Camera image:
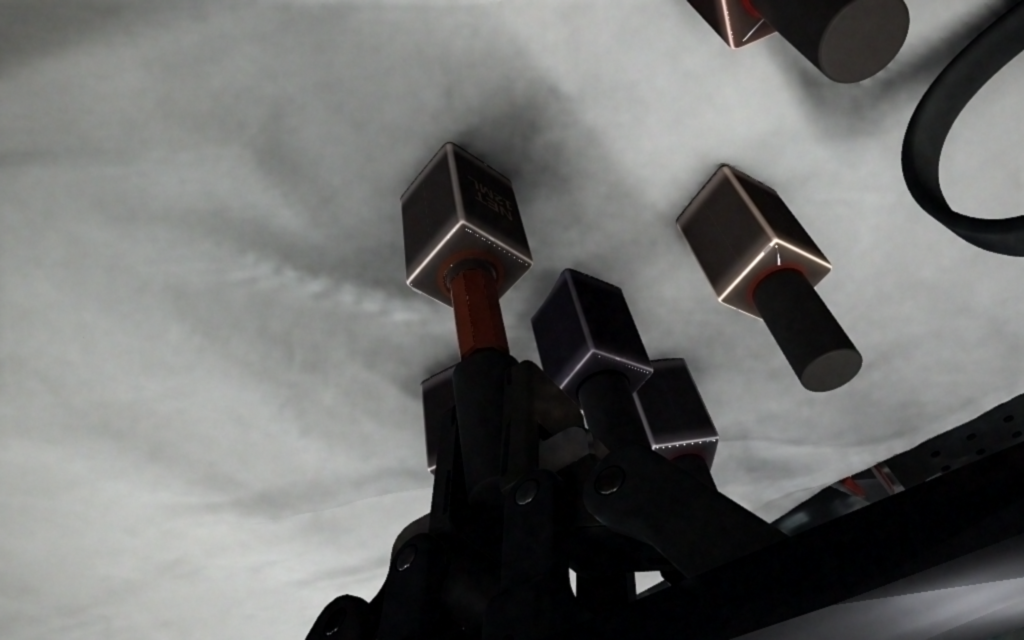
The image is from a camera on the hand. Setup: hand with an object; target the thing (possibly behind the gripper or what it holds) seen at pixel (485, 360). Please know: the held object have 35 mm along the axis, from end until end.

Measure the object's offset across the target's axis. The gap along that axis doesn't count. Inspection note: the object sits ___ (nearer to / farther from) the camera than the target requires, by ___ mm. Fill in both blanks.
Farther from, 2.9 mm
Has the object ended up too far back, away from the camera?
Yes
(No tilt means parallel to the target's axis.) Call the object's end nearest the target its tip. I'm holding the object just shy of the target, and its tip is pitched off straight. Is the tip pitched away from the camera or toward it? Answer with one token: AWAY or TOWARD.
TOWARD
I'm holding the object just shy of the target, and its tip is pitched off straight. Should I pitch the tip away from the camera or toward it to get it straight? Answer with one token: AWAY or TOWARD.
AWAY
